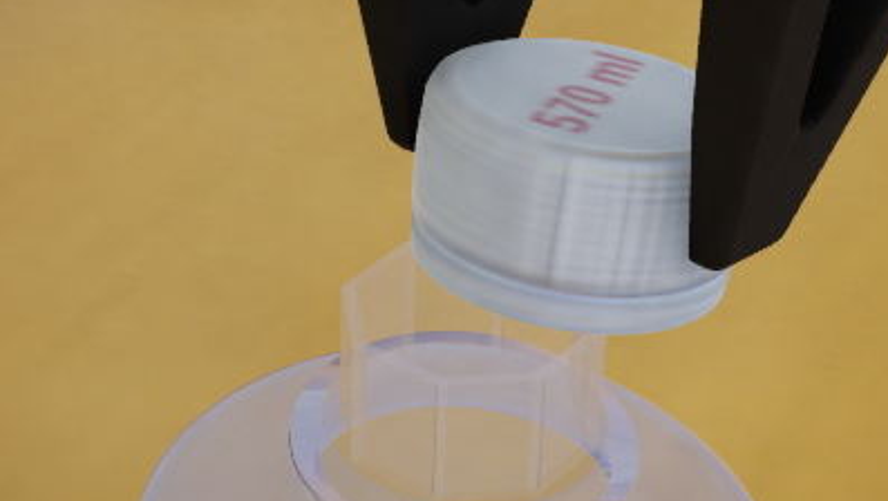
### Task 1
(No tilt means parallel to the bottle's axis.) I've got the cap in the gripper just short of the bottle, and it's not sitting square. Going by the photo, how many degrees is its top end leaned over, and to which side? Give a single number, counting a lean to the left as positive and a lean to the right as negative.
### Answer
-6°
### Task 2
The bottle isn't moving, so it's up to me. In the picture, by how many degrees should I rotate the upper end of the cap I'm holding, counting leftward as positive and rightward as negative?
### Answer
6°
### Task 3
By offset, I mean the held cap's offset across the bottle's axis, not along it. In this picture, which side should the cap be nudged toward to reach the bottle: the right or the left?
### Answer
It should be nudged toward the left.
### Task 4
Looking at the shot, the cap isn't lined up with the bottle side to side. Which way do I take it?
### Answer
Left
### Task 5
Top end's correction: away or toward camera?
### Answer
toward
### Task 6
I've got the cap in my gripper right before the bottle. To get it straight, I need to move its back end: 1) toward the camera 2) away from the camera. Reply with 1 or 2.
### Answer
1
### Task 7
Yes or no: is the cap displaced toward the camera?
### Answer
Yes
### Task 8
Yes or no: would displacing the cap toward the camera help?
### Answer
No
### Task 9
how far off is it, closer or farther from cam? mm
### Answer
closer, 2 mm
